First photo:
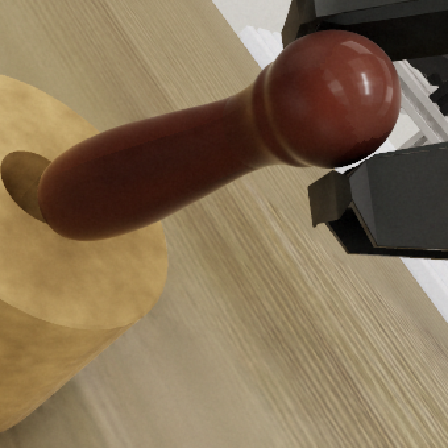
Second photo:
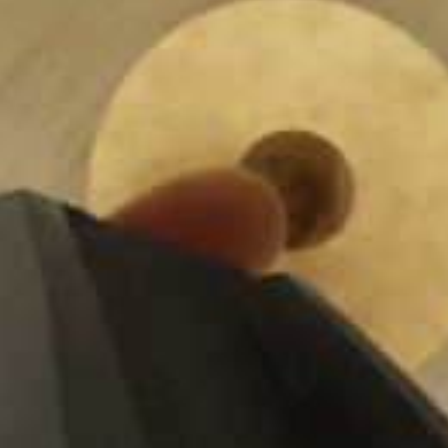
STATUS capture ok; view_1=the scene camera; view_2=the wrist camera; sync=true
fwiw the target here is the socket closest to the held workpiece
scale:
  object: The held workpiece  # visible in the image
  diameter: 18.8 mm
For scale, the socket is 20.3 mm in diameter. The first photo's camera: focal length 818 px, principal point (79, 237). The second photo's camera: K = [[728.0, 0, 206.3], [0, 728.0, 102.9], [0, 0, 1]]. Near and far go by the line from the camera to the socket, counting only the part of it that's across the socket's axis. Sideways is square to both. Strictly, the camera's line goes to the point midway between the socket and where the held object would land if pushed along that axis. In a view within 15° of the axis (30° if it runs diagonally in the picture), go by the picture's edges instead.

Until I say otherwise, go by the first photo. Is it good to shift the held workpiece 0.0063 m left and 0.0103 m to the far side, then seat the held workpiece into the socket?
Not yet. Swing the held workpiece's rear end 14.3° left and 23.1° to the far side, pivoting on its leading end. Then make that move, and push it straight in.
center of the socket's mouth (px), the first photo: (41, 187)
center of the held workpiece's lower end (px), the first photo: (71, 199)
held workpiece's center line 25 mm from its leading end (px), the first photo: (150, 169)
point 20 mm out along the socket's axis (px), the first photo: (95, 125)
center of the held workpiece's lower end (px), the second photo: (235, 220)
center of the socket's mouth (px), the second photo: (294, 188)
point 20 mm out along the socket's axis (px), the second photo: (314, 174)
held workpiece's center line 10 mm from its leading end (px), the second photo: (212, 234)
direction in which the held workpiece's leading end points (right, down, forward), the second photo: [0.37, -0.04, 0.93]
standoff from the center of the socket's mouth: 0.0100 m
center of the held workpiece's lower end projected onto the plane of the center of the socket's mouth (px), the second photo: (232, 224)
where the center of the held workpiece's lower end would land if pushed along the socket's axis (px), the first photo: (44, 229)
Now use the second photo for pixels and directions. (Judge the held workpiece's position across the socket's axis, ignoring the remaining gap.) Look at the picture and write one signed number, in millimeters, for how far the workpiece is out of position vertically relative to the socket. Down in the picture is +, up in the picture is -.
+5.9 mm
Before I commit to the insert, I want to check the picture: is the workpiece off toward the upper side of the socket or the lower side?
It's off toward the lower side in the picture.
